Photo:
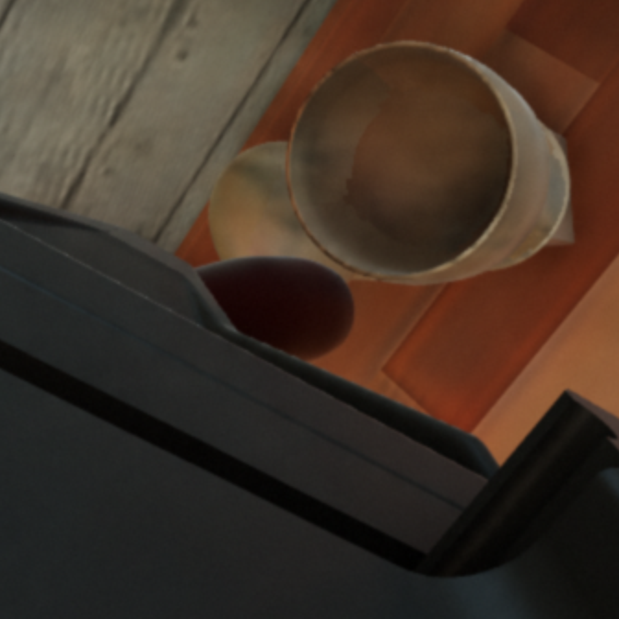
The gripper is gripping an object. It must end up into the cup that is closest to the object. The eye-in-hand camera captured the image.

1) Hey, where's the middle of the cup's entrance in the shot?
(391, 159)
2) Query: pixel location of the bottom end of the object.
(313, 309)
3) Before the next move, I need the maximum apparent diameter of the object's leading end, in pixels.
94 px
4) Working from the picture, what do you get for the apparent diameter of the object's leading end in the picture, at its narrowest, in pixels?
83 px
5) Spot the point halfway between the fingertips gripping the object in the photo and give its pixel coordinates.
(109, 310)
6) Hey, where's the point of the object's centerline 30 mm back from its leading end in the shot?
(226, 311)
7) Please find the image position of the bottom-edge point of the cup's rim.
(379, 273)
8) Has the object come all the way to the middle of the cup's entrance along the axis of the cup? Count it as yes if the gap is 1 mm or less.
No
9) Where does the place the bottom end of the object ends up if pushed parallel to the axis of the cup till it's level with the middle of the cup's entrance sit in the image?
(345, 308)
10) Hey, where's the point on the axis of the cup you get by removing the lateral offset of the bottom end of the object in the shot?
(363, 150)
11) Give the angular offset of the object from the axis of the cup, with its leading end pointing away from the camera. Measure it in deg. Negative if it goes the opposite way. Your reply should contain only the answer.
-1
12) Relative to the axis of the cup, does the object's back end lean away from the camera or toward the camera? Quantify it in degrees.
Away, 1°
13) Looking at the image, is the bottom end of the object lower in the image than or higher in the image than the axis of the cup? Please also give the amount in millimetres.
Lower, 30.1 mm
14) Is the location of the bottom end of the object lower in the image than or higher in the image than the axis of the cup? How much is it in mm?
Lower, 30.1 mm
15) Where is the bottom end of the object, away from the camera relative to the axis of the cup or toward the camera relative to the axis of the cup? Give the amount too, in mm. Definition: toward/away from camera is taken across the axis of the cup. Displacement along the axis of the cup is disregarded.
Away, 6.2 mm
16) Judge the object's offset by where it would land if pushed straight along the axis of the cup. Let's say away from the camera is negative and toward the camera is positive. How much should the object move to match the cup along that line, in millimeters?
+6.2 mm
